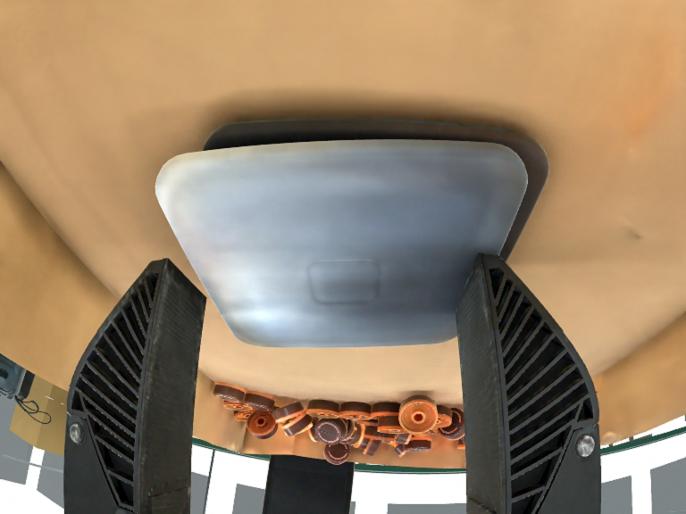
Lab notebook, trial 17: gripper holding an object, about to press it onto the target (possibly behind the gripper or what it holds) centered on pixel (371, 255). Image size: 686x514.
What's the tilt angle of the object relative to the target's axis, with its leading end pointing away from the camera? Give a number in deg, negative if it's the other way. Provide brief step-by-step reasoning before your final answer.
If it were straight, the object would be seen about 57° from end-on
It's seen about 53° from end-on
Its back end leans 57 - 53 = 4° towards the camera, so its leading end points away from the camera
Answer: 4
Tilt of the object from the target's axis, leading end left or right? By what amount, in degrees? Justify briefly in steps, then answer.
Leading end at [344, 273]
10 mm back along its center line: [344, 308]
If it were straight, that would be at [339, 309]
The difference has a component of 4.1 px right
At about 4.36 px/mm, that's 4.1 / 4.36 = 0.9 mm
Its back end leans asin(0.9 / 10) = 5° that way, so its leading end points left
Answer: Left, 5°
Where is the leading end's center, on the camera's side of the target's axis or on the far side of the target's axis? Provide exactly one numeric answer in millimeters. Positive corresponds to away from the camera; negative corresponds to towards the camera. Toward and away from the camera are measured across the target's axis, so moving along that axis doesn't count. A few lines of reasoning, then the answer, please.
Leading end at [344, 273], target at [371, 255]
Gap along the axis ≈ 6.3 mm
Pushed straight on, it lands at [346, 253]
Its miss has a component of 0.4 px towards the camera
Scale that way ≈ 2.33 px/mm
Offset = 0.4 / 2.33 = 0.2 mm
Answer: -0.2
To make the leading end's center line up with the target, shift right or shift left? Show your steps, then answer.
Leading end at [344, 273], target at [371, 255]
Gap along the axis ≈ 6.3 mm
Pushed straight on, it lands at [346, 253]
Its miss has a component of 25.0 px left
Scale that way ≈ 3.91 px/mm
Offset = 25.0 / 3.91 = 6.4 mm
Answer: Right
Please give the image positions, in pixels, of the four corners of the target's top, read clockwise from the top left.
[188, 135], [564, 152], [471, 324], [264, 311]
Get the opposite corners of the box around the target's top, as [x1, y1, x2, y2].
[188, 135, 564, 324]
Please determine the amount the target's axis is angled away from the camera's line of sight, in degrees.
54°
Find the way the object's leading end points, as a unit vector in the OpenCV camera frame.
[0.00, -0.77, 0.64]
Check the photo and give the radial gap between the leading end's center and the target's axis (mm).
6.4 mm
